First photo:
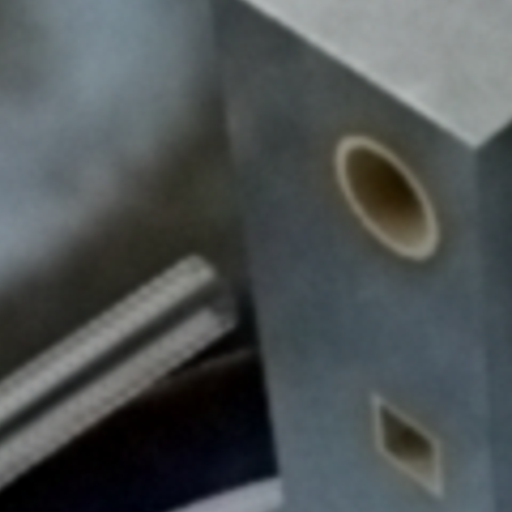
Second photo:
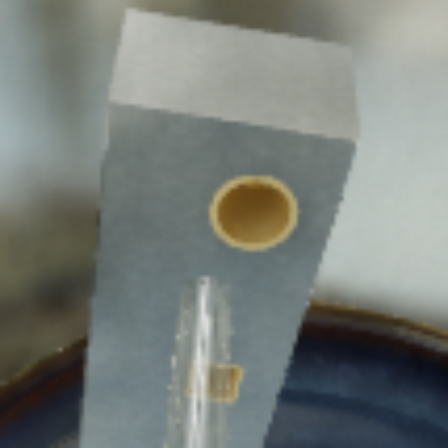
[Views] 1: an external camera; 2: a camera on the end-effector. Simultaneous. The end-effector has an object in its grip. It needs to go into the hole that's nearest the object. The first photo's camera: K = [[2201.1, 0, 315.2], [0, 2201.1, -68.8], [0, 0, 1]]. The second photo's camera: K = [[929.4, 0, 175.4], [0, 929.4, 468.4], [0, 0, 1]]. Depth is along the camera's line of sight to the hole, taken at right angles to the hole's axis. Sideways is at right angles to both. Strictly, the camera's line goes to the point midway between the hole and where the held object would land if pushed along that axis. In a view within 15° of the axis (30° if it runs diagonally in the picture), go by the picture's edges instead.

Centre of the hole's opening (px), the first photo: (385, 197)
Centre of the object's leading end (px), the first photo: (212, 291)
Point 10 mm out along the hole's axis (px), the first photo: (312, 253)
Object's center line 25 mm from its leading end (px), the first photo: (5, 430)
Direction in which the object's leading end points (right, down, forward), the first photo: [0.73, -0.43, 0.53]
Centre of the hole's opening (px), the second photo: (253, 213)
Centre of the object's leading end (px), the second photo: (206, 297)
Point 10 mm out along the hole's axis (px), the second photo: (252, 252)
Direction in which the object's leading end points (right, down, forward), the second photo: [0.07, -0.73, 0.68]
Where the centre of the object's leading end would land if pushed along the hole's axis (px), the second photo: (211, 226)
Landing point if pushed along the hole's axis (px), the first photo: (343, 192)
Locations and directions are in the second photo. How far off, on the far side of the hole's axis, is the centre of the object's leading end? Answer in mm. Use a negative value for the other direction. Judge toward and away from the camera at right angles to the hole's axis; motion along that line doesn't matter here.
2.7
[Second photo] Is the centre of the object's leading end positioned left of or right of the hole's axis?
Left
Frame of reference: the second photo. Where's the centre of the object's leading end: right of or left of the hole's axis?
Left
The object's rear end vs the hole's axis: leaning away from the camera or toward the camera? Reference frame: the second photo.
Toward
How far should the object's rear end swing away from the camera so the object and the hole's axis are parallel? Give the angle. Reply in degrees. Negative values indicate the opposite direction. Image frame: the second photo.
4
